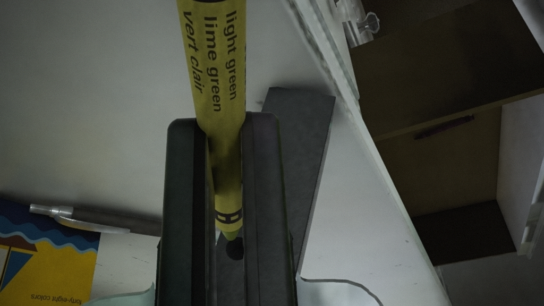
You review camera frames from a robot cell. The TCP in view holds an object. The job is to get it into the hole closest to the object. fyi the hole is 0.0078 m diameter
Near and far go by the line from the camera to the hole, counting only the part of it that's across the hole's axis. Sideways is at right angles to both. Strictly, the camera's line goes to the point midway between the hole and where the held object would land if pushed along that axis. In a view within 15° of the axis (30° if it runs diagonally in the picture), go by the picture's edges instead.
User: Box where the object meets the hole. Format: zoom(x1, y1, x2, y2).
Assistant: zoom(150, 150, 300, 300)
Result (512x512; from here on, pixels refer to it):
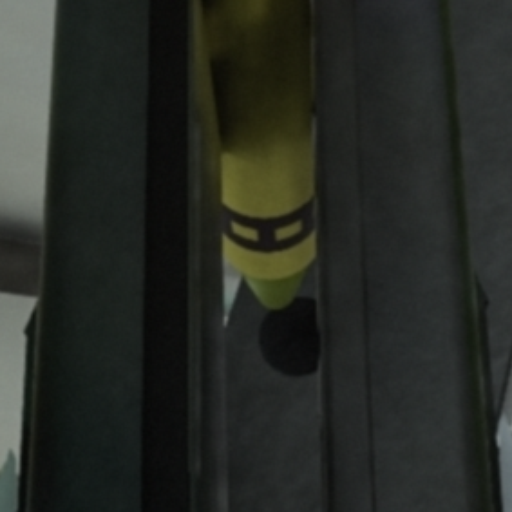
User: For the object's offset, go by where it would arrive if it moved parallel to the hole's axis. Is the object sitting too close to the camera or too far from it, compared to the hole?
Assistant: Too close
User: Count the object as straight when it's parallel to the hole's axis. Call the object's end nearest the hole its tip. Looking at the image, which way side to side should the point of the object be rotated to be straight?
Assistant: Right
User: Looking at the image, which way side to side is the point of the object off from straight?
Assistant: Left
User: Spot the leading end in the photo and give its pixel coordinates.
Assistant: (276, 293)
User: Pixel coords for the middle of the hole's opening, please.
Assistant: (298, 335)
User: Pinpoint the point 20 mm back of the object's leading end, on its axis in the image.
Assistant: (268, 192)
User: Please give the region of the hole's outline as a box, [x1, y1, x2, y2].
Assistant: [258, 296, 338, 376]
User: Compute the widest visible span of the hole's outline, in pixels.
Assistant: 82
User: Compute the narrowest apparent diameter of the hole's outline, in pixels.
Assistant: 77
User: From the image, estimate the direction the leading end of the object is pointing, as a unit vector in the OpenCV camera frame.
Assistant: [-0.06, 0.53, 0.85]
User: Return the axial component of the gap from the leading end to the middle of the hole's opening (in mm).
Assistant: 22
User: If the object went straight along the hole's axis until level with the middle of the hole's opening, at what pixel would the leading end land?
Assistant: (307, 370)
